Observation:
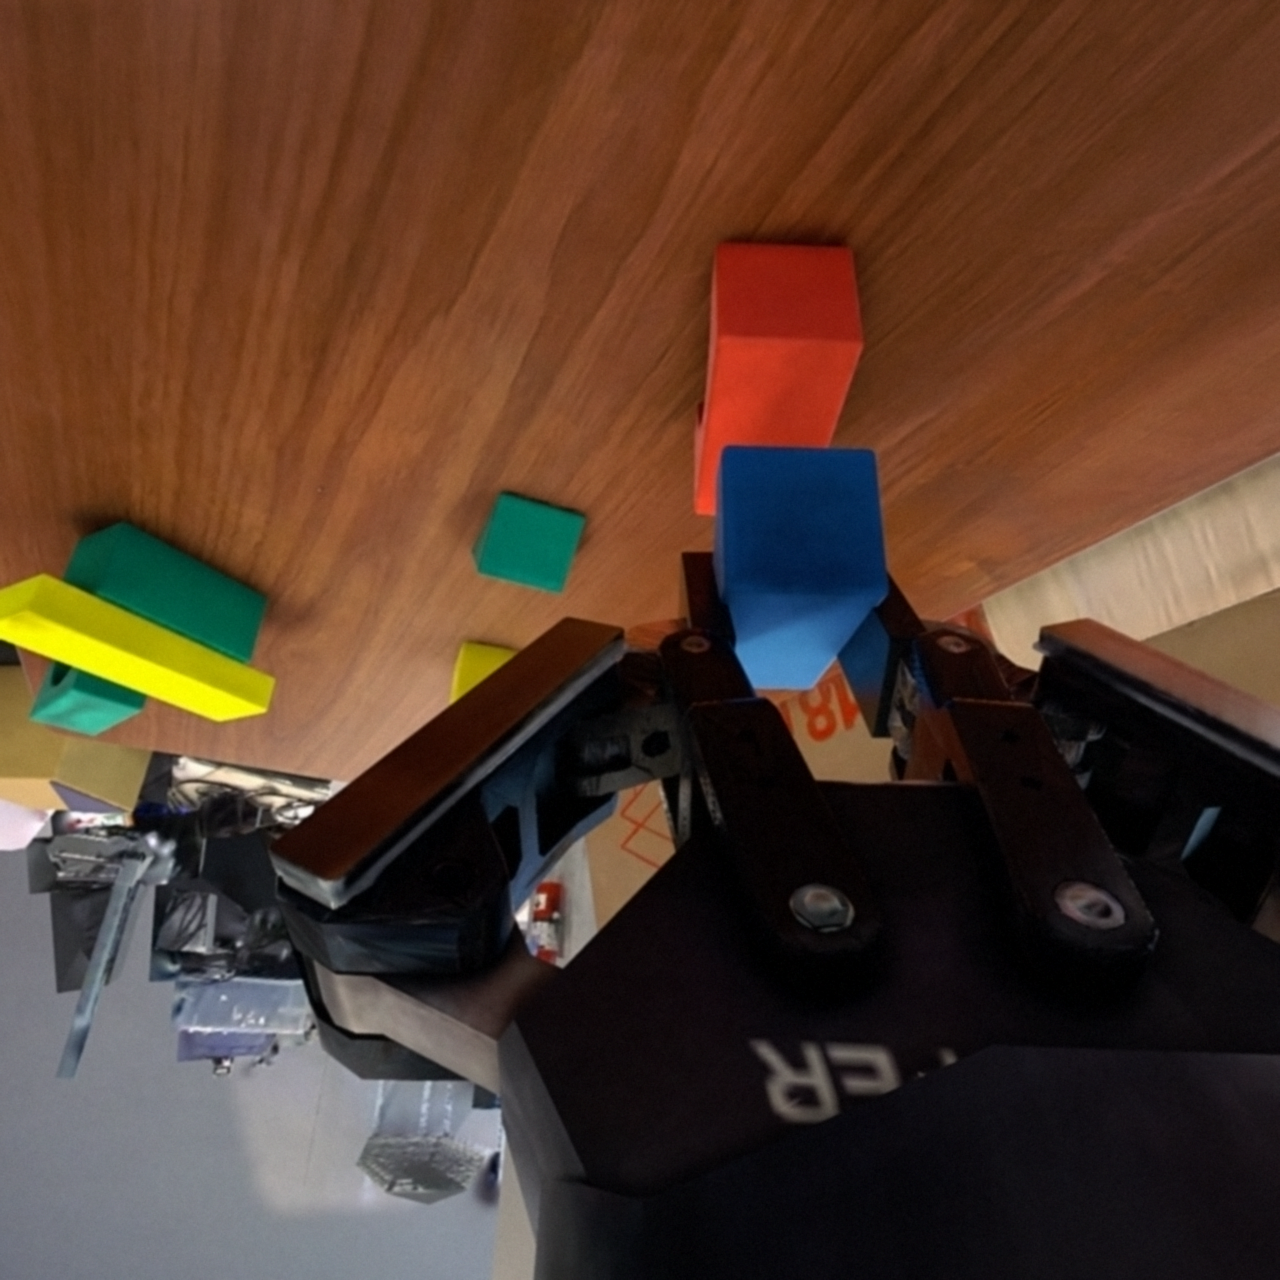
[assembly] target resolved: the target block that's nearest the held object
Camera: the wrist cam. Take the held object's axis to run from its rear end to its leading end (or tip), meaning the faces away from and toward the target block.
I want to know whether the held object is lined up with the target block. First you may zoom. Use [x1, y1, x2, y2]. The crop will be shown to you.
[520, 220, 1020, 720]
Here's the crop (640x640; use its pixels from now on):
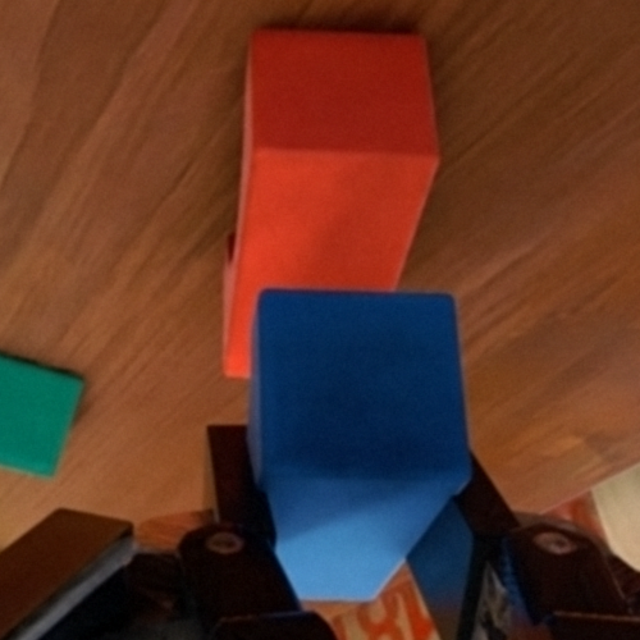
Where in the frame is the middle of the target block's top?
[316, 285]
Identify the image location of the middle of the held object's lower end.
[320, 386]
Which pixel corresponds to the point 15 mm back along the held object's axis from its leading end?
[324, 466]
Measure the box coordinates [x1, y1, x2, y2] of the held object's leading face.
[222, 284, 457, 460]
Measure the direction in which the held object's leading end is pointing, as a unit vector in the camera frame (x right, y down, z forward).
[0.02, -0.94, 0.34]
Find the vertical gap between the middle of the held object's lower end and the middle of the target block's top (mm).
22.4
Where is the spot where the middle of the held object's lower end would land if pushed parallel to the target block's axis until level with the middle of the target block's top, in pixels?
[316, 284]
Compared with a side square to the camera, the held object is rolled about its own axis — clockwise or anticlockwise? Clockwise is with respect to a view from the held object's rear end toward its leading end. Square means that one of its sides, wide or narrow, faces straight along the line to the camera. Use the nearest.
Clockwise
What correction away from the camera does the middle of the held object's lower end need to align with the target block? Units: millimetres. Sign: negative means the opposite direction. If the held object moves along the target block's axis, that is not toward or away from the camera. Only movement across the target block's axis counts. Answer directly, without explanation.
+0.3
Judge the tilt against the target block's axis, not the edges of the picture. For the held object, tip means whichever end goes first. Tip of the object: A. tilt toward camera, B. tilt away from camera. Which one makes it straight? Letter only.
B
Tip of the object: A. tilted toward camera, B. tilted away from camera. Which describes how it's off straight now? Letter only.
A
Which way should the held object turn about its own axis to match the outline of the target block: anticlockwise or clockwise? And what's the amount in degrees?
1° anticlockwise
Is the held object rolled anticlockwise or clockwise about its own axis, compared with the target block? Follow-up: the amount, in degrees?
1° clockwise
